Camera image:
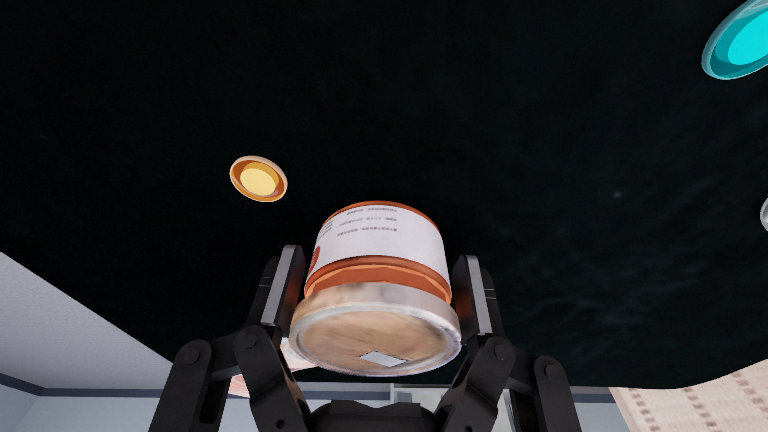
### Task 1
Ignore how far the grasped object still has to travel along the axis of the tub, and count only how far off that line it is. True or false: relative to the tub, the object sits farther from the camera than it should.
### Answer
False
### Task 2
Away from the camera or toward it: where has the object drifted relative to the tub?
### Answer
Toward it
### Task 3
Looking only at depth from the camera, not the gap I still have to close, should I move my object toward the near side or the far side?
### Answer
Toward the far side.
